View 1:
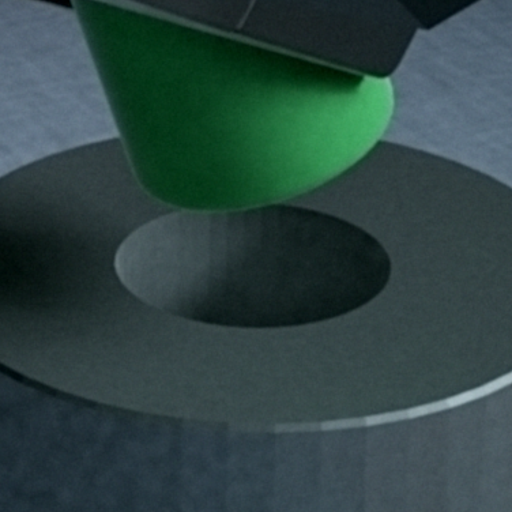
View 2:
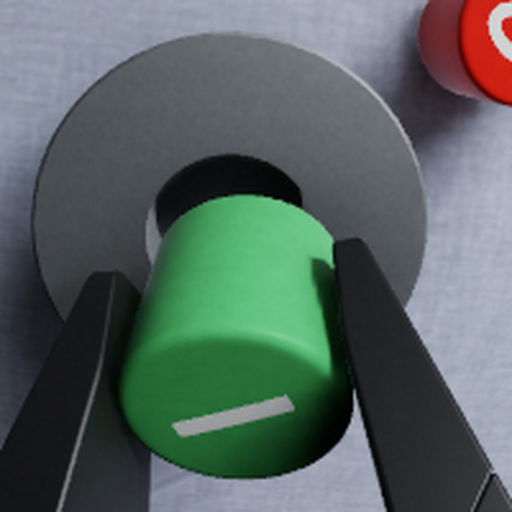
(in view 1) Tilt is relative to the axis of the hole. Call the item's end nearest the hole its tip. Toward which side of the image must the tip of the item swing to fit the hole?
Left
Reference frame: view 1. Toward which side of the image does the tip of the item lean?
Right
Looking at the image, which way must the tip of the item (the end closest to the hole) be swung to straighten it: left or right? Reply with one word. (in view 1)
left
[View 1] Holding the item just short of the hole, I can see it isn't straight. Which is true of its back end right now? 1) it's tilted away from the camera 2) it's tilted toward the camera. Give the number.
2
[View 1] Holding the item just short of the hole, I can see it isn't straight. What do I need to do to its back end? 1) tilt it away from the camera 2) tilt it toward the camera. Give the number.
1
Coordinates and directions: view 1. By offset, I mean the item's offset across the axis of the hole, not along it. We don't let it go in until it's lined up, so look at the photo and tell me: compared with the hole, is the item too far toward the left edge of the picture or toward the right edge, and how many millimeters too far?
Toward the right edge, 1.0 mm
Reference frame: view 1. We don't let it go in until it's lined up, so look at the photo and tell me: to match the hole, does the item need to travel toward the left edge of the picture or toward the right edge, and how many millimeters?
Toward the left edge, 1.0 mm
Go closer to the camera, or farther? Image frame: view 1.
Farther.
